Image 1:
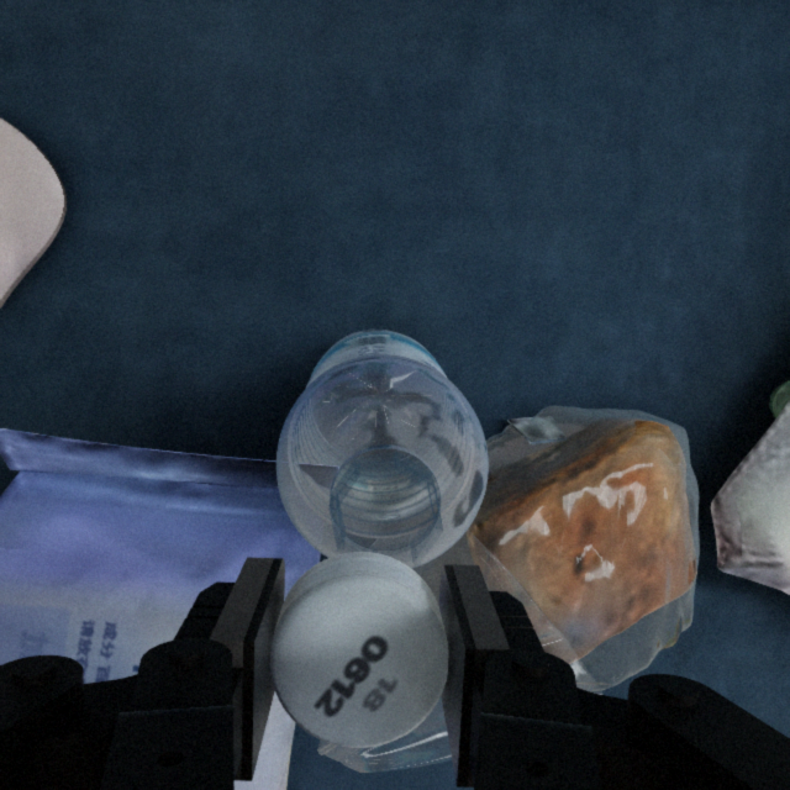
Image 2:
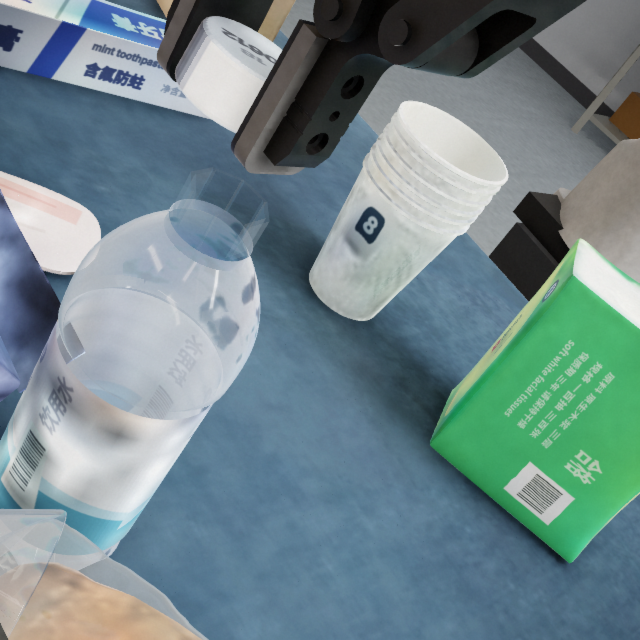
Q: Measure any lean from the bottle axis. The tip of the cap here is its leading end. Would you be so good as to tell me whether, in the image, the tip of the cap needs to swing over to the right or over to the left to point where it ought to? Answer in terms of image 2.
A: It needs to swing 3° over to the right.
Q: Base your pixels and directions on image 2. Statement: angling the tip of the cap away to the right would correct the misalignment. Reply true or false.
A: true
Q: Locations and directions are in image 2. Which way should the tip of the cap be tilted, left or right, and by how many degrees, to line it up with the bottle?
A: Right, 3 degrees
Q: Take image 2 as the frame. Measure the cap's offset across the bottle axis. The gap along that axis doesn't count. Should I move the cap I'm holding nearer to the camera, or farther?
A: I should move it farther.
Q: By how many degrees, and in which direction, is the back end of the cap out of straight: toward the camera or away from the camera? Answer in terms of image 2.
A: 4°, away from the camera
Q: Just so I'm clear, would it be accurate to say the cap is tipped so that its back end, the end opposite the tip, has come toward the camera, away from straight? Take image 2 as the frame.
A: No
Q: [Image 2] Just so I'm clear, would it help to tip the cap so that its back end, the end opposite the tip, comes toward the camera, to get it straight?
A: Yes
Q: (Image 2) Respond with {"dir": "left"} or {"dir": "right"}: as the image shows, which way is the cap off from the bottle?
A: {"dir": "left"}
